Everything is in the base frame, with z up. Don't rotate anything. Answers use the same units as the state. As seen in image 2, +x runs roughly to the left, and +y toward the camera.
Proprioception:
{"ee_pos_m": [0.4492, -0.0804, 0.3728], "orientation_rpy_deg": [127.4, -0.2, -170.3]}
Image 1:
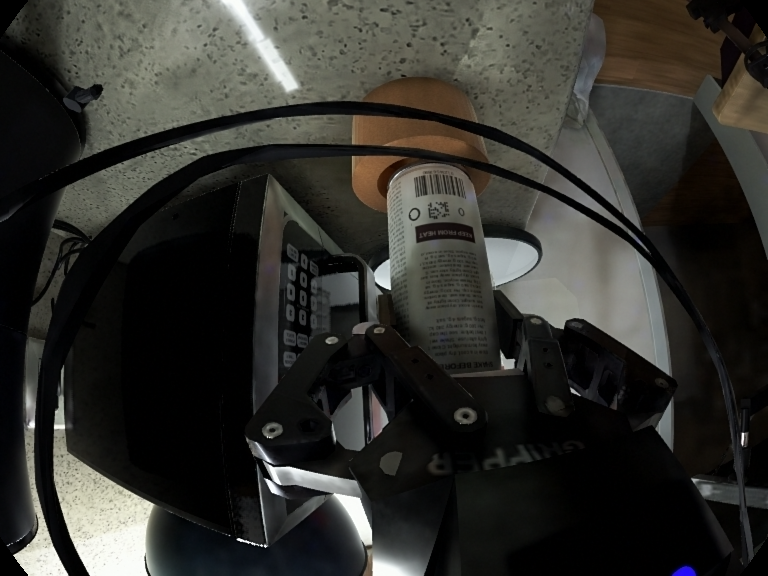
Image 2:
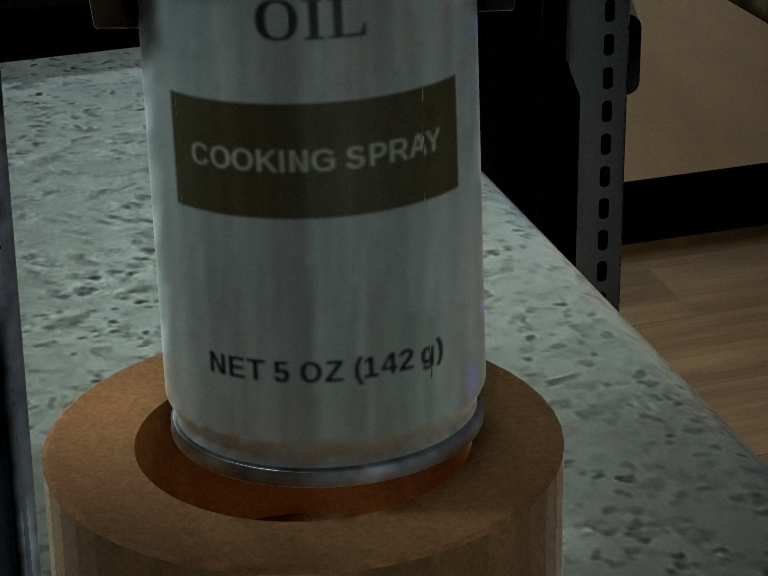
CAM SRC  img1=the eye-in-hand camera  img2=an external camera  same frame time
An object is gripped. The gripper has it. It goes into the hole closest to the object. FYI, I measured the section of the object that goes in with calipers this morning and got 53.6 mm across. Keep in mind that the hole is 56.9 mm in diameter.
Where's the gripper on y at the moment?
-0.0804 m

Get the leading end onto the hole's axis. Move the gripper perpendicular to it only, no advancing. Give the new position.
[0.4532, -0.0790, 0.3728]
